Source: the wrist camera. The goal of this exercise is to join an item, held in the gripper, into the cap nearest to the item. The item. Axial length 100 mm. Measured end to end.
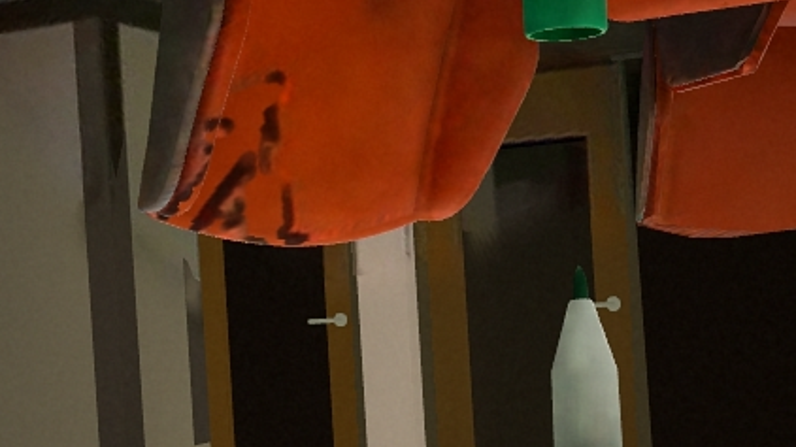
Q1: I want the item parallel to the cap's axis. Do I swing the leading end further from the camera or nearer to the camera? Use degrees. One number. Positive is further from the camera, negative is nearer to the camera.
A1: -15

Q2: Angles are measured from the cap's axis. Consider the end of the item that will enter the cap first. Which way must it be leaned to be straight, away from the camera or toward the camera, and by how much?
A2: Toward the camera, 15°

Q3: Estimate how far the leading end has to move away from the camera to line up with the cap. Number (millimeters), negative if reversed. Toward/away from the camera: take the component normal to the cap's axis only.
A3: 0

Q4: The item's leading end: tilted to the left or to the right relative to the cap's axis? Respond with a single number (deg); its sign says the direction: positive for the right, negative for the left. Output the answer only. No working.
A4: 0

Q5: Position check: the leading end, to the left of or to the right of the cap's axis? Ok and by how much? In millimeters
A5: 0 mm

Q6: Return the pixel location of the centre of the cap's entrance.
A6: [566, 34]

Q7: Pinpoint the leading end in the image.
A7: [578, 263]

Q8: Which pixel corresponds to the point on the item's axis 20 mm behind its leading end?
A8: [586, 417]

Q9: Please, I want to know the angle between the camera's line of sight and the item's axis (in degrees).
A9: 75°

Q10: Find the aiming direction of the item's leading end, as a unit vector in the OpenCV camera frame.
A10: [-0.02, -0.97, 0.25]

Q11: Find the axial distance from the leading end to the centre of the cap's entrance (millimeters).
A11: 30 mm

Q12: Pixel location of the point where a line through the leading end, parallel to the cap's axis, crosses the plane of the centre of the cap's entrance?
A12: [566, 33]

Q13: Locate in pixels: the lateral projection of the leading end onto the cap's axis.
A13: [577, 263]
